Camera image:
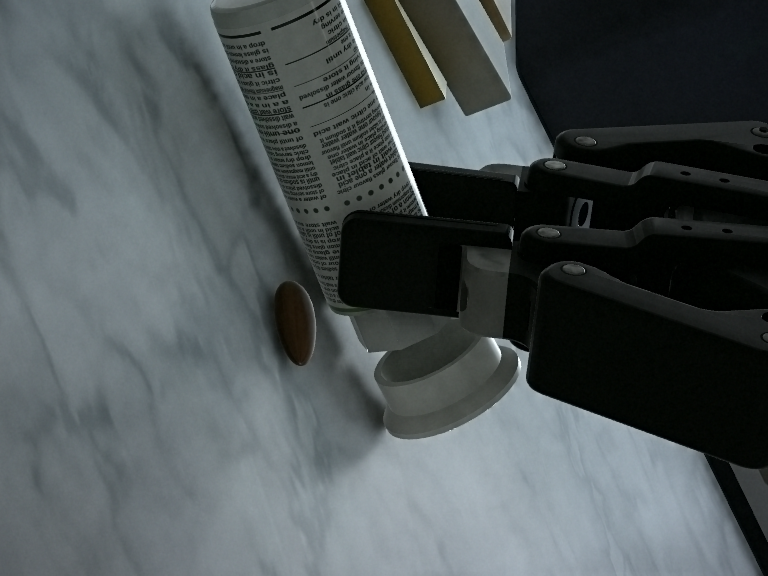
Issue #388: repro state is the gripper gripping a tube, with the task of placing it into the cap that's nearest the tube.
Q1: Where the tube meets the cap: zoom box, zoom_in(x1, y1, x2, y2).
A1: zoom_in(180, 80, 640, 540)
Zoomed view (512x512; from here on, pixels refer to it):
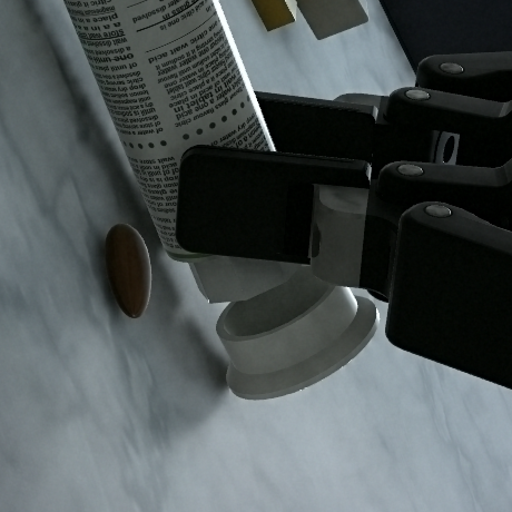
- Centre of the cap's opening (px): (277, 300)
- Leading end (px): (252, 275)
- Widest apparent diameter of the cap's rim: 120 px
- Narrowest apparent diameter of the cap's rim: 47 px
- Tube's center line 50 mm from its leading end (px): (168, 62)
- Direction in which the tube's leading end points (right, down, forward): [0.34, 0.86, 0.37]
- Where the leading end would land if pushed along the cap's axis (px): (268, 303)
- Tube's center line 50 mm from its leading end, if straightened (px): (143, 73)
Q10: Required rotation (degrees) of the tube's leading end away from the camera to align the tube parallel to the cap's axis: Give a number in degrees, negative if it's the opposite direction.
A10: 0
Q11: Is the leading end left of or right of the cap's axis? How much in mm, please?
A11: Left, 2 mm
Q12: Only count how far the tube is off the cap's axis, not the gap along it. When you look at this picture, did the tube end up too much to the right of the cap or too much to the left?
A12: left
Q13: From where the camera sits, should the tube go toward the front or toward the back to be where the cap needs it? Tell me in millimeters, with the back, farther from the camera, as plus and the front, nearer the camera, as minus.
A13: -1 mm
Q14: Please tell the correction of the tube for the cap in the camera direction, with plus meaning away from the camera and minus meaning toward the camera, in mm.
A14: -1 mm
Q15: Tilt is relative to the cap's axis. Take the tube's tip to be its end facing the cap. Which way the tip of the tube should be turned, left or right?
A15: It should be turned to the right.
